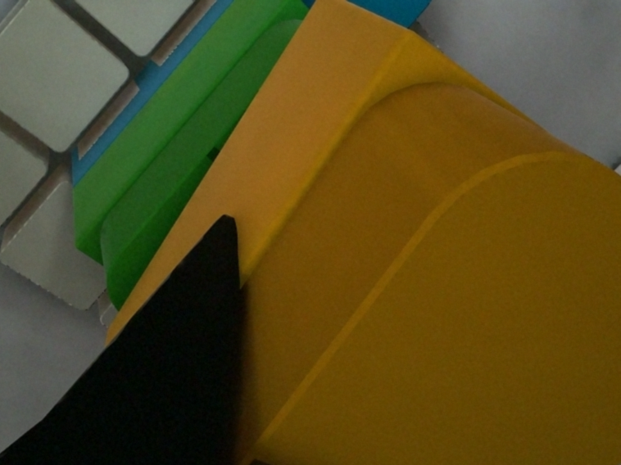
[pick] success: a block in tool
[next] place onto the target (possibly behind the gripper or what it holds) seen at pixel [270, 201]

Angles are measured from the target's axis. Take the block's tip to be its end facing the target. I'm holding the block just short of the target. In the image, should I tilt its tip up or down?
Down

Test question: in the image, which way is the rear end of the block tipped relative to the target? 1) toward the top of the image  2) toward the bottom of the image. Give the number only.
2

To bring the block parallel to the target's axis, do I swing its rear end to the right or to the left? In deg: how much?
Right, 10 degrees

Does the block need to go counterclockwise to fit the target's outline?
No

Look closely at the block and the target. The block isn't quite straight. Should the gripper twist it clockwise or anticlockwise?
clockwise

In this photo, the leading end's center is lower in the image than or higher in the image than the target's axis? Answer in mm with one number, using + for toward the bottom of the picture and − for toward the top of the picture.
+0.9

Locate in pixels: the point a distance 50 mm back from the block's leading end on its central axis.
(369, 453)

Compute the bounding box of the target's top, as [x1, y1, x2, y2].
[109, 30, 421, 359]

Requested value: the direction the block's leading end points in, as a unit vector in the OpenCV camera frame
[-0.17, -0.42, 0.89]

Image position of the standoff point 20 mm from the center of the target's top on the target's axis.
(311, 244)

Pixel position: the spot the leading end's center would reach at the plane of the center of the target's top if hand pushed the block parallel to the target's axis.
(273, 206)

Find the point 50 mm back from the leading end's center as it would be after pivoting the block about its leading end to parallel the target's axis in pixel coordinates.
(461, 405)
